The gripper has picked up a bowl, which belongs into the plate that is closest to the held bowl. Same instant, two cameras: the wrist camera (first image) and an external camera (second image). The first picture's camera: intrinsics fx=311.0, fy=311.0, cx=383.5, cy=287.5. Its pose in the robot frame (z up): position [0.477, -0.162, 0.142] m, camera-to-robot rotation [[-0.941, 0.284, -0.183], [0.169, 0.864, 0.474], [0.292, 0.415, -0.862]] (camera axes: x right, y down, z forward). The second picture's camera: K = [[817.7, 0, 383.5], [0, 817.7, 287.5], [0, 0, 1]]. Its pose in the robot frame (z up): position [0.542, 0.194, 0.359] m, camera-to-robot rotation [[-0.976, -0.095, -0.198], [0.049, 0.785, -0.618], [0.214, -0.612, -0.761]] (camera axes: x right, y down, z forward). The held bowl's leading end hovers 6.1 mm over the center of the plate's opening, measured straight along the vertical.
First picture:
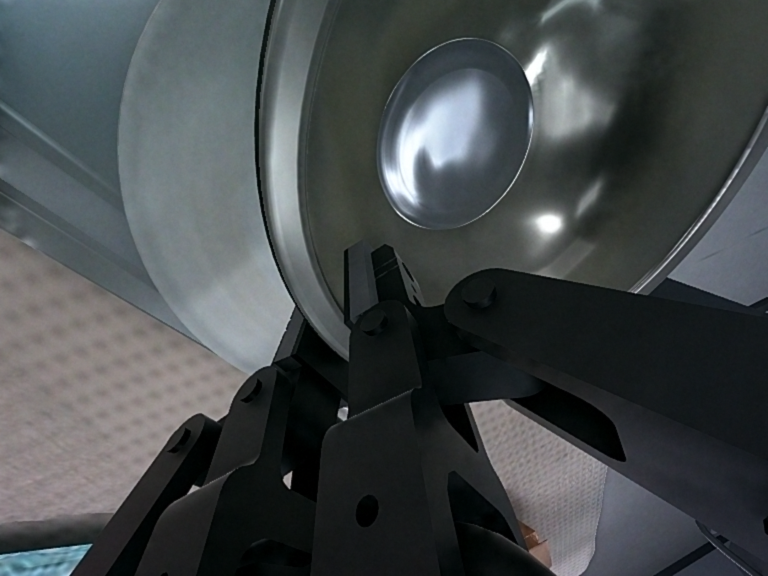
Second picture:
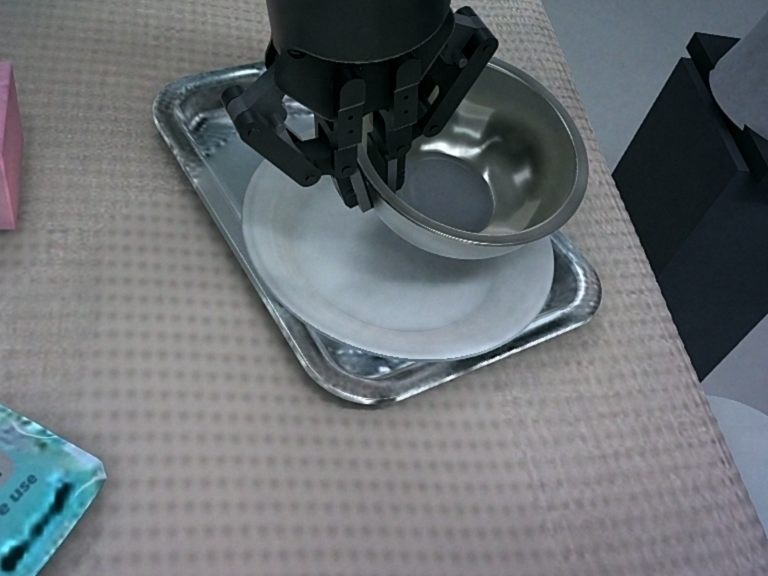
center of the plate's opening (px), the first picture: [399, 220]
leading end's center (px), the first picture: [457, 147]
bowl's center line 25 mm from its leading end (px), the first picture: [498, 163]
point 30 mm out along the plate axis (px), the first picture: [430, 242]
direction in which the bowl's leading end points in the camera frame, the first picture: [-0.32, -0.54, 0.78]
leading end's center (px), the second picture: [443, 195]
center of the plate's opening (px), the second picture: [403, 226]
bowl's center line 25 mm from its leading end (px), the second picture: [455, 170]
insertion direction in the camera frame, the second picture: [-0.21, 0.61, 0.76]
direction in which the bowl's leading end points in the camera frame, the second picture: [-0.22, 0.49, 0.84]
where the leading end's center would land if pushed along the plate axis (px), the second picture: [440, 202]
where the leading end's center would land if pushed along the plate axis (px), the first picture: [449, 147]
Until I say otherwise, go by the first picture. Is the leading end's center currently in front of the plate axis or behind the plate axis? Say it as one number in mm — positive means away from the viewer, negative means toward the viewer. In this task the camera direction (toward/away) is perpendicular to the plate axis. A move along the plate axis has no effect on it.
11
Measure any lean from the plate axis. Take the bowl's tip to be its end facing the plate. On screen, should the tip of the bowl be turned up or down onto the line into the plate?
down
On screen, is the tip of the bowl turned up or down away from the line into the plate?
up
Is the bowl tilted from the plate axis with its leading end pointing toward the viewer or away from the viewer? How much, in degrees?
4° toward
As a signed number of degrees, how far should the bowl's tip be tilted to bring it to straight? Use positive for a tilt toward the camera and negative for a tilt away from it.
-4°
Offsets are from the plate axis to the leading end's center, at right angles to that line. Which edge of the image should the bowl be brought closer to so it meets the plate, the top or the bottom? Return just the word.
bottom
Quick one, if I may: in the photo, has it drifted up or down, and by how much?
Up, 32 mm
